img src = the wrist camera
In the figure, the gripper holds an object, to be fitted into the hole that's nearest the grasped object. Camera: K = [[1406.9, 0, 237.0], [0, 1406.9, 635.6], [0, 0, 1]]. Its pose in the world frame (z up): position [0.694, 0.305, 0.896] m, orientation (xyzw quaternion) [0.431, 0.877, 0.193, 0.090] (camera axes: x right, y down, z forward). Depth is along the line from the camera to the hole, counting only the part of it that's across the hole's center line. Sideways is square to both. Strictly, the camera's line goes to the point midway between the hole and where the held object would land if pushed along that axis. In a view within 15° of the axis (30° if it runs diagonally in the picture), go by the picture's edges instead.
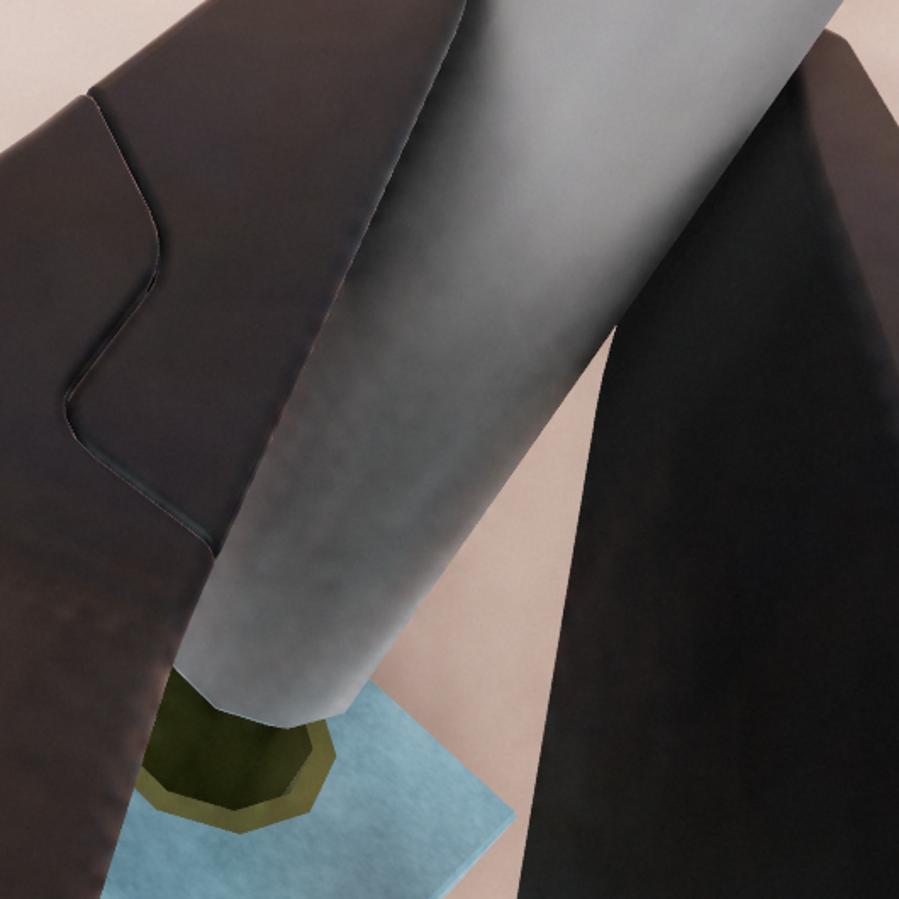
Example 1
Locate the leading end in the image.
[248, 655]

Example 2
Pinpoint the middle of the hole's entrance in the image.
[211, 717]

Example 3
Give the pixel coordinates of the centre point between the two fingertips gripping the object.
[551, 12]

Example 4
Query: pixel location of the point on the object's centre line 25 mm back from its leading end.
[393, 408]

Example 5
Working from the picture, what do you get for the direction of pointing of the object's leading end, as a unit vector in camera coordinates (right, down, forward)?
[-0.36, 0.62, 0.70]

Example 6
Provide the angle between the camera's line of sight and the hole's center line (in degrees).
43°

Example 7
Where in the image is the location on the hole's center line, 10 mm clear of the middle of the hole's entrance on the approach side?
[256, 640]

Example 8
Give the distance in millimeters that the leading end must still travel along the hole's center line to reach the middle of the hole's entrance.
10.9 mm

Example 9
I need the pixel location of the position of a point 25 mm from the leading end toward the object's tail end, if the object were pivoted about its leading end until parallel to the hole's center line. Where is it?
[392, 403]

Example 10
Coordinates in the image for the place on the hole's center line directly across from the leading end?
[260, 632]

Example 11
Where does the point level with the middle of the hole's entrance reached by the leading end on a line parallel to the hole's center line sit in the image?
[199, 740]

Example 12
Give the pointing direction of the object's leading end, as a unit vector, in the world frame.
[0.89, 0.25, -0.38]

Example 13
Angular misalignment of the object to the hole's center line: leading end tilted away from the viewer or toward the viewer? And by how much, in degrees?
away, 1°

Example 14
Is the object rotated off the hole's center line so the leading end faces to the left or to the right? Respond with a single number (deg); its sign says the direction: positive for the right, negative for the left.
-1

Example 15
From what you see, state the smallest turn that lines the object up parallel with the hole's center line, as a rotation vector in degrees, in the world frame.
[0, -1, 0]

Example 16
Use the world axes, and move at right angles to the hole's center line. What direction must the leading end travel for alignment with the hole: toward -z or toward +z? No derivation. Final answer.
-z

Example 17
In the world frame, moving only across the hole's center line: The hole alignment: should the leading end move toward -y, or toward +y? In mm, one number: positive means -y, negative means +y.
-0.3

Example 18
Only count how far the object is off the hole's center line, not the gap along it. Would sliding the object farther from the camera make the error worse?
No

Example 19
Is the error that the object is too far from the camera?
No
